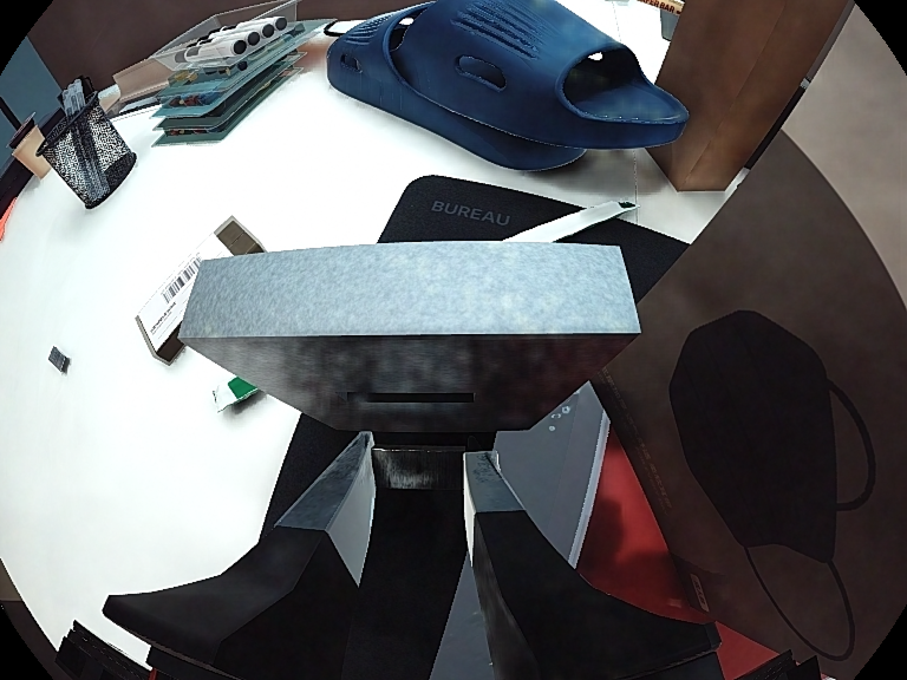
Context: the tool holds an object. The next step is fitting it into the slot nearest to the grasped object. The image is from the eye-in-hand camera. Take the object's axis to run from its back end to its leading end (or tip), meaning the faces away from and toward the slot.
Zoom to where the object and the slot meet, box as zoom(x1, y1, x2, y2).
zoom(290, 350, 520, 580)
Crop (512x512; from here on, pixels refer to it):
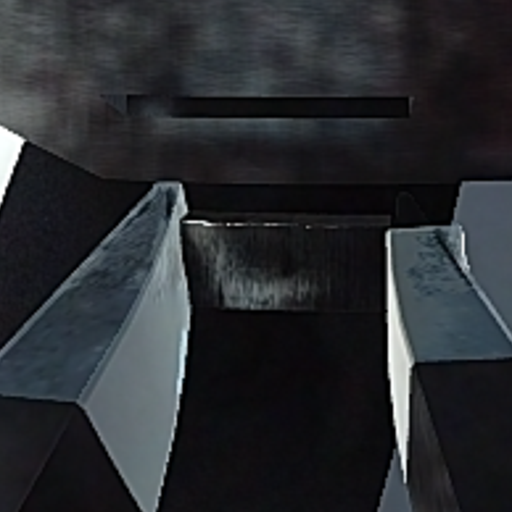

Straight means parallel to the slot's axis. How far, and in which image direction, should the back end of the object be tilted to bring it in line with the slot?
2° to the left

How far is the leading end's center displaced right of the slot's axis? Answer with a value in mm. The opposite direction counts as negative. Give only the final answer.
2.9

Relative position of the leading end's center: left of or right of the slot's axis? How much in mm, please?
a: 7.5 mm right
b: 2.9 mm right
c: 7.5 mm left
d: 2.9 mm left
b

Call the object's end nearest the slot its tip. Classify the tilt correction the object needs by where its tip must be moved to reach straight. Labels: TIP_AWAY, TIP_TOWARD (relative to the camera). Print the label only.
TIP_AWAY

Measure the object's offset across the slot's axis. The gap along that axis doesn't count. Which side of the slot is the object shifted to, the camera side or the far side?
The far side, 20.9 mm.

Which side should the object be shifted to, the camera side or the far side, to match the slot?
The camera side, 20.9 mm.
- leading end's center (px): (279, 217)
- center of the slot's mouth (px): (257, 108)
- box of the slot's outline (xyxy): [97, 94, 413, 118]
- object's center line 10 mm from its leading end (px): (281, 287)
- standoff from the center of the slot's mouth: 10.2 mm
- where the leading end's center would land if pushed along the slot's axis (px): (281, 143)
